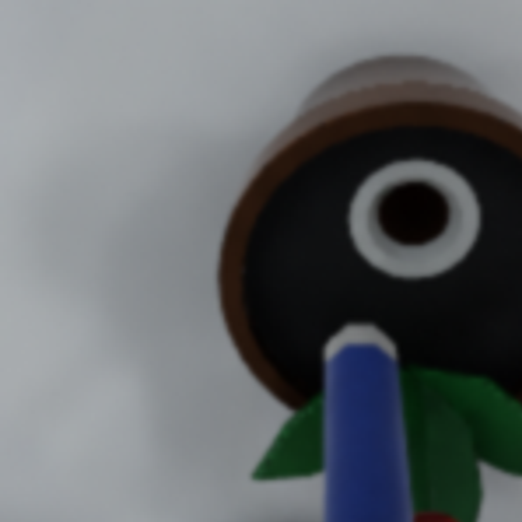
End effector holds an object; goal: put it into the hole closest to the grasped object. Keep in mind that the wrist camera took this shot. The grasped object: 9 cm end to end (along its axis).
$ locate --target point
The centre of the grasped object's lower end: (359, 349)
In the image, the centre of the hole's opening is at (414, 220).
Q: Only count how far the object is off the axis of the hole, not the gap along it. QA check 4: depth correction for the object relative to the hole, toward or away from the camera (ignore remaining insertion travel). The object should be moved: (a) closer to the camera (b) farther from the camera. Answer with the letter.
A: a
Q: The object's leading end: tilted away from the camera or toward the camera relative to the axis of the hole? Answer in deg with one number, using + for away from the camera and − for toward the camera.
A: 1
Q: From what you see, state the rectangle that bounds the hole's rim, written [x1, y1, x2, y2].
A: [370, 179, 458, 259]
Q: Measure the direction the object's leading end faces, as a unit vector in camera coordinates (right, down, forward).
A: [-0.03, -0.57, 0.82]
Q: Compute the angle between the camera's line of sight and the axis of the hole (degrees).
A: 25 degrees
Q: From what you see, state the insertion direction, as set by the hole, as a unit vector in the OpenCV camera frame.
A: [-0.01, -0.58, 0.81]
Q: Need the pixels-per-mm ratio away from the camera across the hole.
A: 5.3
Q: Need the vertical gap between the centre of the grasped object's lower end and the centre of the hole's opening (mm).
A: 33.3 mm
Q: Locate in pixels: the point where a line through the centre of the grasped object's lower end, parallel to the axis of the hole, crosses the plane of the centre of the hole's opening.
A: (358, 247)
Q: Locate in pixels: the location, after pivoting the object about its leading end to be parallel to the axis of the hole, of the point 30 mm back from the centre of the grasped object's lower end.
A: (361, 479)
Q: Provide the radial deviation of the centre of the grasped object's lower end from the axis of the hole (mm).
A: 10.9 mm
